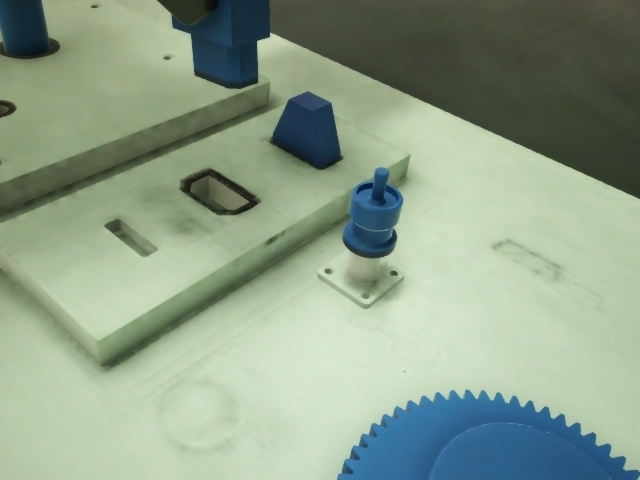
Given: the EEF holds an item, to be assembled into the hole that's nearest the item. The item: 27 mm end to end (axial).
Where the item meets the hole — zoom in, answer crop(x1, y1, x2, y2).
crop(90, 0, 410, 320)
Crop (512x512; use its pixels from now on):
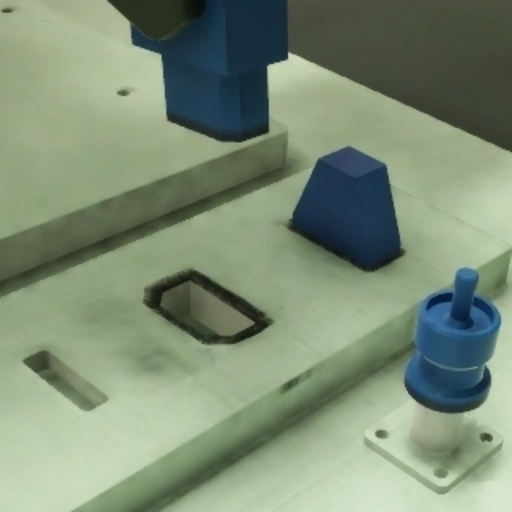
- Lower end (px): (213, 124)
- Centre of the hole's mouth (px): (202, 308)
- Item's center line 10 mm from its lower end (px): (209, 58)
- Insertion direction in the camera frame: [-0.09, 0.77, 0.63]
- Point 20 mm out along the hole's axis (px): (201, 208)
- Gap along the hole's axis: 35.6 mm
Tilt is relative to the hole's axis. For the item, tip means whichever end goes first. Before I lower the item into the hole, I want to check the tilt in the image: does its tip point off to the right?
Yes
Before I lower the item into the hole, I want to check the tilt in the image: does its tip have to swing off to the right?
No
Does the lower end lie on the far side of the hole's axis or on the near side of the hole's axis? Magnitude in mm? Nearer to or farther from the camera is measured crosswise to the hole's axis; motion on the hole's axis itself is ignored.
2.1 mm to the near side
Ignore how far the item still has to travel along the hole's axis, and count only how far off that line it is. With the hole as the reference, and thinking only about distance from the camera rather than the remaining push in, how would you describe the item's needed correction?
Further from the camera
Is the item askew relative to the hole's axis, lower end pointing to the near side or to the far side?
Near side
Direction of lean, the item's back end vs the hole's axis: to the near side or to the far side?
Far side
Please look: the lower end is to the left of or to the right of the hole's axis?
Right
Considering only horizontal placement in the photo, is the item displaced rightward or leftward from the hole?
It's displaced rightward.
